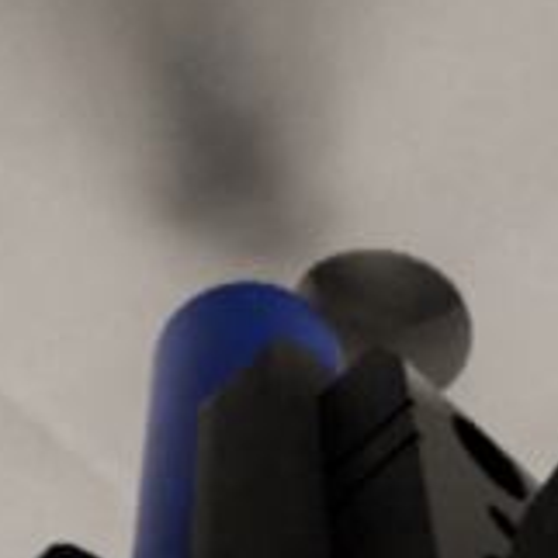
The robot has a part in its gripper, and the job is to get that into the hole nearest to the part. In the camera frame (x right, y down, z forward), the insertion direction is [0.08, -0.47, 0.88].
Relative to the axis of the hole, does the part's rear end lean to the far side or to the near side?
Near side
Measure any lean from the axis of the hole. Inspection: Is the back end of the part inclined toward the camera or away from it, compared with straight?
The back end is inclined 10° toward the camera.
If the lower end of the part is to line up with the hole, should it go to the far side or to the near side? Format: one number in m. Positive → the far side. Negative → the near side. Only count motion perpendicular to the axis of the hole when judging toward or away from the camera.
0.0013
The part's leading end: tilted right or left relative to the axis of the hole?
Left
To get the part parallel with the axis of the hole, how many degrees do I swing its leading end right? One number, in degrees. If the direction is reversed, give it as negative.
7
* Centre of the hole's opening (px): (377, 331)
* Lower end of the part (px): (247, 366)
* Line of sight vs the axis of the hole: 34°
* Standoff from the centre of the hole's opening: 0.0115 m
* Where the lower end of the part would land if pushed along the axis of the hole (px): (268, 293)
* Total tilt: 13°
